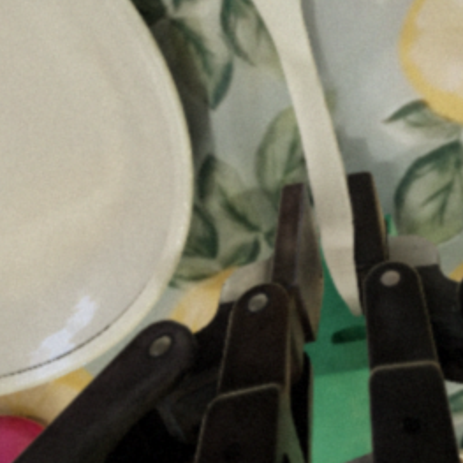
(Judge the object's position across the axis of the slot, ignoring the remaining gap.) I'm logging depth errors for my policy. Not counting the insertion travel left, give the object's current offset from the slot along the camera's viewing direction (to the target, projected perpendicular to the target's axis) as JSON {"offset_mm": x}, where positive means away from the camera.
{"offset_mm": 5}

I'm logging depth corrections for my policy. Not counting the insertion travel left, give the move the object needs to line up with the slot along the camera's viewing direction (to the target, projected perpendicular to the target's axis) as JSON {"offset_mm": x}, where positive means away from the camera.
{"offset_mm": -5}

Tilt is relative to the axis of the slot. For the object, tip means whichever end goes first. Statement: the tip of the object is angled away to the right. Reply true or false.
false

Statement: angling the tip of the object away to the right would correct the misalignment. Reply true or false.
true

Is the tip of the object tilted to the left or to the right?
The tip is tilted to the left.

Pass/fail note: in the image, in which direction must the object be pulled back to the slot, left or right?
Left

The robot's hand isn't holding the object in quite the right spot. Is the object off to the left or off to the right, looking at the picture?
It's off to the right.

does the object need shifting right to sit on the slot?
no
